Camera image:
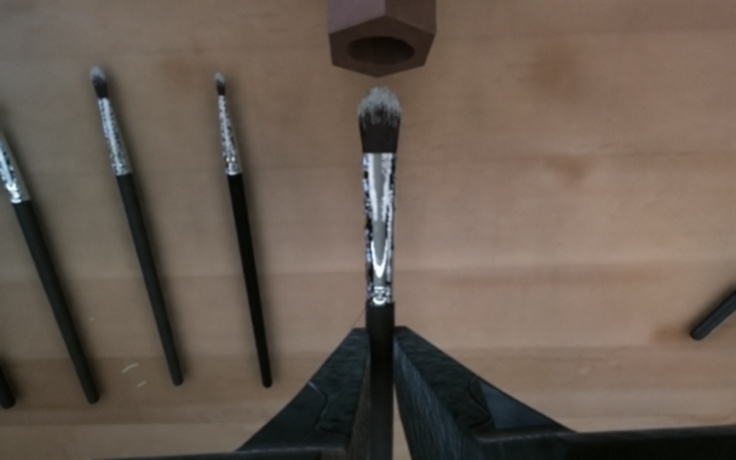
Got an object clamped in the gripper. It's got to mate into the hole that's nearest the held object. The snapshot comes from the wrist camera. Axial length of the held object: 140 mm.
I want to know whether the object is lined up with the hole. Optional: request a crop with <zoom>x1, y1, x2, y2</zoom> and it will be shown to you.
<zoom>220, 20, 460, 260</zoom>
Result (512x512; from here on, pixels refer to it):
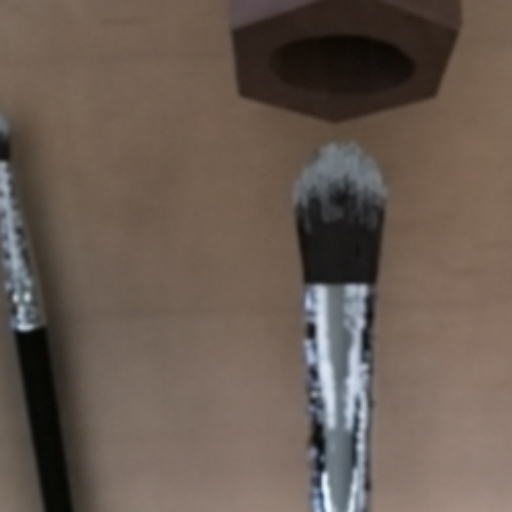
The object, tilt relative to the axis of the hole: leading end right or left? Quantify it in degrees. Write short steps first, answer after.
Leading end at (338, 140)
30 mm back along its center line: (339, 414)
If it were straight, that would be at (342, 417)
The difference has a component of 3.5 px left
At about 9.02 px/mm, that's 3.5 / 9.02 = 0.4 mm
Its back end leans asin(0.4 / 30) = 1° that way, so its leading end points right
Answer: 1 degree right
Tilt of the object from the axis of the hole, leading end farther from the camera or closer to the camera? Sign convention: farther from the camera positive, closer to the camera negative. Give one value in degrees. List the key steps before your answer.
If it were straight, the object would be seen about 65° from end-on
It's seen about 83° from end-on
Its back end leans 83 - 65 = 18° farther from the camera, so its leading end points closer to the camera
Answer: -18
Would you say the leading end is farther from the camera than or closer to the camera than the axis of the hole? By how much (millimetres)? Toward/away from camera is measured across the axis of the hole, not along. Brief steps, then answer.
Leading end at (338, 140), hole at (341, 66)
Gap along the axis ≈ 8.3 mm
Pushed straight in, it lands at (337, 66)
Its miss has a component of 0.1 px closer to the camera
Scale that way ≈ 4.98 px/mm
Offset = 0.1 / 4.98 = 0.0 mm
Answer: 0.0 mm
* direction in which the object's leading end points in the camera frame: [-0.01, -0.97, -0.23]
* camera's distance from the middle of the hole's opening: 9.7 cm
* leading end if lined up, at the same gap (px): (343, 140)
